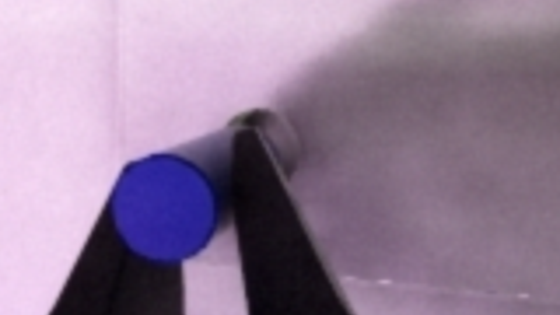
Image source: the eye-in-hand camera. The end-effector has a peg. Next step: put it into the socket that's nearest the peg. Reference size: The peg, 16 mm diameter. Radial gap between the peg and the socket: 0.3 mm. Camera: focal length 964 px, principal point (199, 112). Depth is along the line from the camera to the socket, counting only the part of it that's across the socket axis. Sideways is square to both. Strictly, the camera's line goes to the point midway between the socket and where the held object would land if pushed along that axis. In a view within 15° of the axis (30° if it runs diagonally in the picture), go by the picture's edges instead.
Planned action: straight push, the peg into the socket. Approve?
No. Swing the peg's rear end 2° away from the viewer, pivoting on its leading end. Shift the peg 1.1 mm toward the top of the picture and 2.0 mm toward the viewer. Then push it straight in.
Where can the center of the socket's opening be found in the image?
(258, 151)
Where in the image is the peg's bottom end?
(240, 165)
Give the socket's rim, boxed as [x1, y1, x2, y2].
[218, 109, 299, 192]
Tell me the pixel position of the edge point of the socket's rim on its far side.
(222, 168)
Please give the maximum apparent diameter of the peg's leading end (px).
83 px
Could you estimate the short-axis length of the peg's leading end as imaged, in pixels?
80 px
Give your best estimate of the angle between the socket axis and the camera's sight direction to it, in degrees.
16°
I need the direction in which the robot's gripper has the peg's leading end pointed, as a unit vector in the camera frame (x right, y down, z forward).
[0.27, -0.08, 0.96]
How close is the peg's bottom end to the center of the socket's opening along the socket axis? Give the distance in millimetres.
Can't tell exactly at this size: probably 1 to 22 mm. A closer look would help.
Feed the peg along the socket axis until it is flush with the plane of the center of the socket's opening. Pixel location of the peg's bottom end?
(252, 160)
